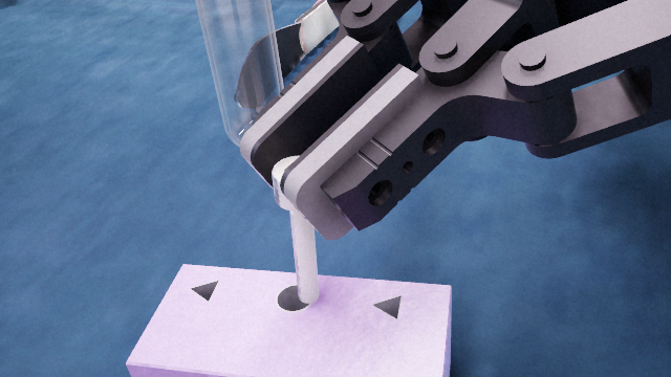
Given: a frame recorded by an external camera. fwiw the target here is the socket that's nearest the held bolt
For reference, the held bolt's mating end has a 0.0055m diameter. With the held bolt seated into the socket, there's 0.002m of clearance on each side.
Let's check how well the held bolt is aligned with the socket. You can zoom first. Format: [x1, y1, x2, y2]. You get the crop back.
[220, 180, 380, 340]
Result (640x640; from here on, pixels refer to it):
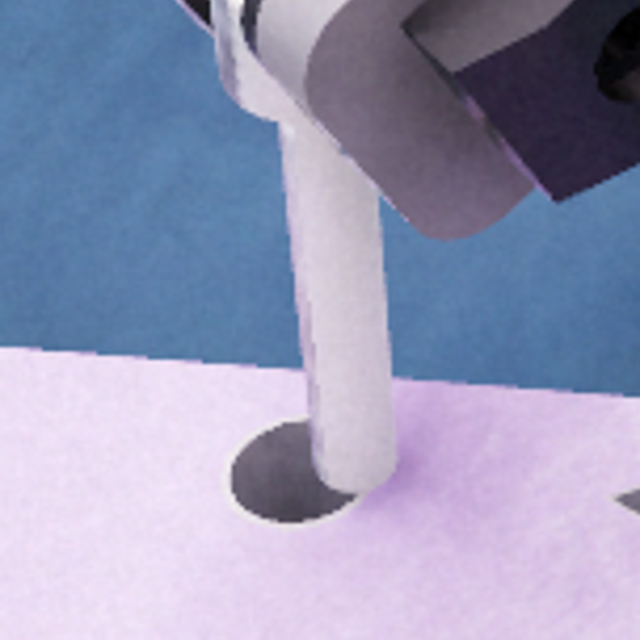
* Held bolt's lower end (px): [355, 464]
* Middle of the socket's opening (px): [300, 470]
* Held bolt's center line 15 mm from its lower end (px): [341, 301]
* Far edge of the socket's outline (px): [291, 421]
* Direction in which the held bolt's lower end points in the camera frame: [0.04, 0.79, 0.61]
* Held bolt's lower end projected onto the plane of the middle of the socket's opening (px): [357, 473]
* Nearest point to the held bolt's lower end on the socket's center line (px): [298, 461]
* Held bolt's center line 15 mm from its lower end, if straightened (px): [327, 297]
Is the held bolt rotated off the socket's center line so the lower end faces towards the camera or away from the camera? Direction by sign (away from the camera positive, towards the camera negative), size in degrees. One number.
2
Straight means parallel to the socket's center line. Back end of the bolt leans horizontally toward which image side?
Right
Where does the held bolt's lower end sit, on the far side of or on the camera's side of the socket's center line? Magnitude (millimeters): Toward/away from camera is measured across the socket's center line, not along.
1.3 mm to the camera's side
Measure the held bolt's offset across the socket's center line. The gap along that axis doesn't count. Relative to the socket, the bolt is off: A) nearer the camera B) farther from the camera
A
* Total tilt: 4 degrees
